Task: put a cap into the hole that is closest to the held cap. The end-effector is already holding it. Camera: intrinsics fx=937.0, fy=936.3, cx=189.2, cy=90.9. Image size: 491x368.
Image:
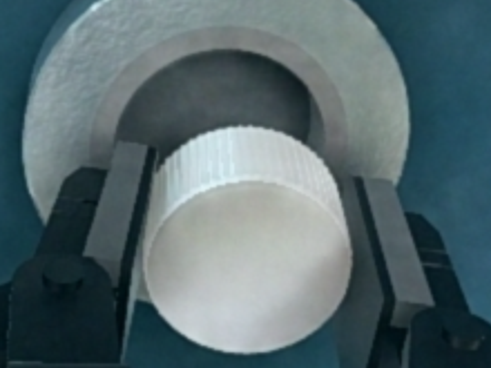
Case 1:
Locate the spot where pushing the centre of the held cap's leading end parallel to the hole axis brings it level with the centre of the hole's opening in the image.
x=236, y=196
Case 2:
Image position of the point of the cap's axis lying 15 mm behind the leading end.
x=247, y=262
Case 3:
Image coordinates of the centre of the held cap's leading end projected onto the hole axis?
x=225, y=165
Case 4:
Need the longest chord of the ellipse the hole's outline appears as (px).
213 px
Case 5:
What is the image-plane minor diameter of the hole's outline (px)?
190 px
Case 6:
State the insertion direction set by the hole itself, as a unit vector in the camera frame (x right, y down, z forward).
[-0.11, -0.38, 0.92]
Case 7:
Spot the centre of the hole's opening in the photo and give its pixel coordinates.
x=220, y=149
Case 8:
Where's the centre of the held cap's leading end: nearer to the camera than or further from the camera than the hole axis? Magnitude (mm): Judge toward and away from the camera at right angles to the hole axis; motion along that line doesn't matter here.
further, 9.7 mm
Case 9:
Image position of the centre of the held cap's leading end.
x=242, y=213
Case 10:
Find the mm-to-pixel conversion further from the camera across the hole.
5.3
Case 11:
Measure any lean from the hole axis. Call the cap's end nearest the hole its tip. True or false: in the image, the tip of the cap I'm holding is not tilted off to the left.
True
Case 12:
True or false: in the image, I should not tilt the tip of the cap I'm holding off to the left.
False
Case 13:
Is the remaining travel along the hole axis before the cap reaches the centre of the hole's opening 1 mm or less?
no
